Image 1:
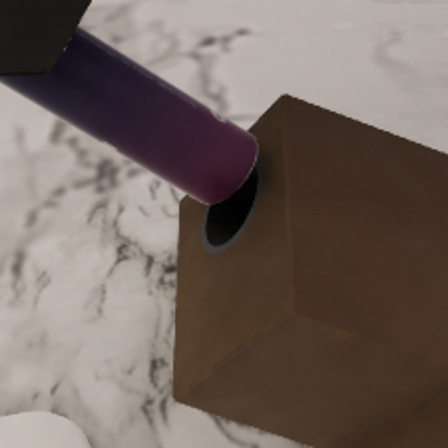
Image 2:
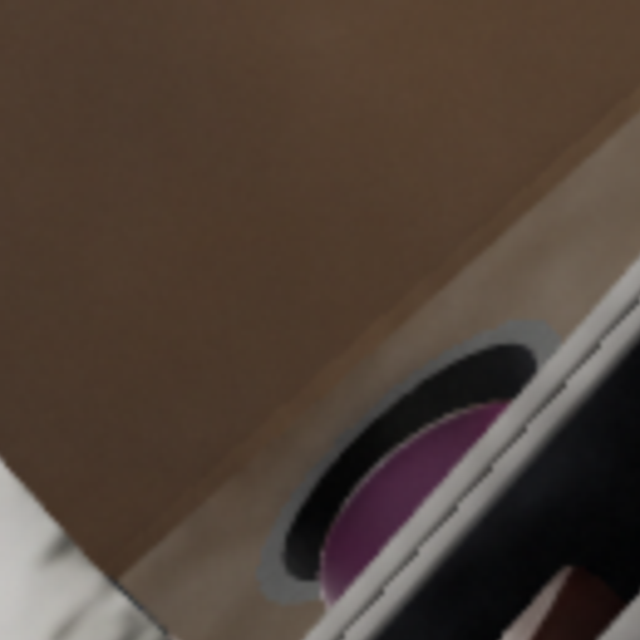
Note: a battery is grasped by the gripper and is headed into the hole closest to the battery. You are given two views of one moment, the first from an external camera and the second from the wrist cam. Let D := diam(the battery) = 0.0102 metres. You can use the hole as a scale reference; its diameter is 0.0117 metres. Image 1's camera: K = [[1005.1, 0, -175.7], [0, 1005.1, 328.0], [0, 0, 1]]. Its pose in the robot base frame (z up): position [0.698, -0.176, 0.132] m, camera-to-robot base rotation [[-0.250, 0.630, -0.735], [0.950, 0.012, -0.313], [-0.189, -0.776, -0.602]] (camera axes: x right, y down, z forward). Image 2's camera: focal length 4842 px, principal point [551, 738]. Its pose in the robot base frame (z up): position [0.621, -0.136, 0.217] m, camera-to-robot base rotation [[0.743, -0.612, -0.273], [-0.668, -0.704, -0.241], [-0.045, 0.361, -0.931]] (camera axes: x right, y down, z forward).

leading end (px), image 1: [230, 171]
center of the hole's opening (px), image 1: [230, 204]
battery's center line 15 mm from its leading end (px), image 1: [138, 115]
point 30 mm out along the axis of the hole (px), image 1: [20, 129]
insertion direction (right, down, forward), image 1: [0.95, 0.31, 0.11]
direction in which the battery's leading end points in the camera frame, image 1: [0.87, 0.43, 0.25]
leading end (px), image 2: [430, 500]
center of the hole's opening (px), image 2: [410, 463]
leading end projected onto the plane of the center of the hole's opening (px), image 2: [371, 436]
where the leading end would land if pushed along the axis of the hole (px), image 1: [253, 179]

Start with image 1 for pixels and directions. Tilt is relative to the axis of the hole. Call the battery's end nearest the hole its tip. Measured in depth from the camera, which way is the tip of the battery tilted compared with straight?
Away from the camera

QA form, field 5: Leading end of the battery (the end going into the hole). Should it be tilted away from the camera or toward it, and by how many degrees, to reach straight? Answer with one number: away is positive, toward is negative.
-6°

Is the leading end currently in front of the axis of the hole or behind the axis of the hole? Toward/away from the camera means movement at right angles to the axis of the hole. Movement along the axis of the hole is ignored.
in front

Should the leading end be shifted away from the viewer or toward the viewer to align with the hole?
away

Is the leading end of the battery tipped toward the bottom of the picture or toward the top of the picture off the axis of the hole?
down

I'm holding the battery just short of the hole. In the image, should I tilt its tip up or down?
Up

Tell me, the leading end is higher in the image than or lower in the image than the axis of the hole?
higher
